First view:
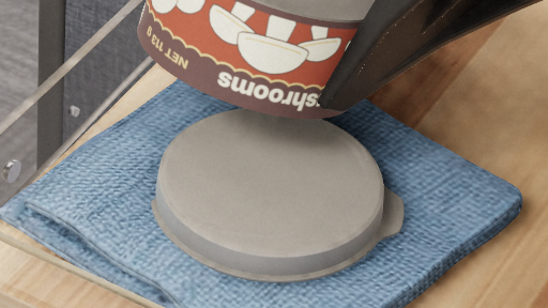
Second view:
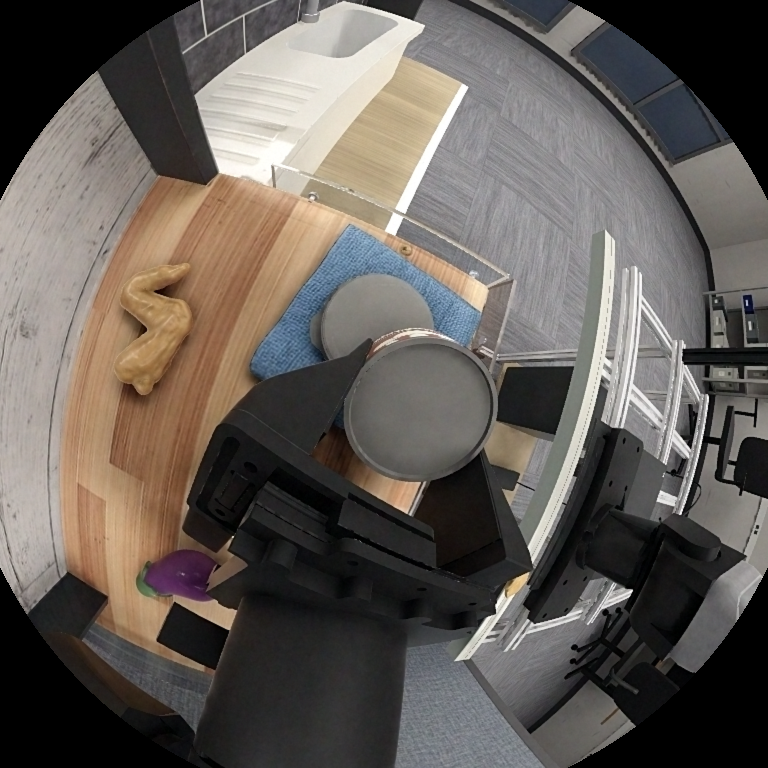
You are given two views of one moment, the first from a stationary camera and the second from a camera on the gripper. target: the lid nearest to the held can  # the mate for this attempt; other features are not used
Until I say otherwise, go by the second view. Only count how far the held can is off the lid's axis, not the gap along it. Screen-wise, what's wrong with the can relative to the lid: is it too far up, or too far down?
It's too far down on the screen.
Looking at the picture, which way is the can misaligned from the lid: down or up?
Down
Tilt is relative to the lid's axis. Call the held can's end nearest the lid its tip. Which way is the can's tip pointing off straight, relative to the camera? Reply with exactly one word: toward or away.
away
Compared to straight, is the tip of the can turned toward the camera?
No
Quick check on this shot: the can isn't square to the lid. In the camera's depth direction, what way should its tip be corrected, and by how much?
Toward the camera, 14°
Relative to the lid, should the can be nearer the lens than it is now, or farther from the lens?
Nearer
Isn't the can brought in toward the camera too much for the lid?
No
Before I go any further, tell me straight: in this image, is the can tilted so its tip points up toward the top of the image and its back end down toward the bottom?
Yes
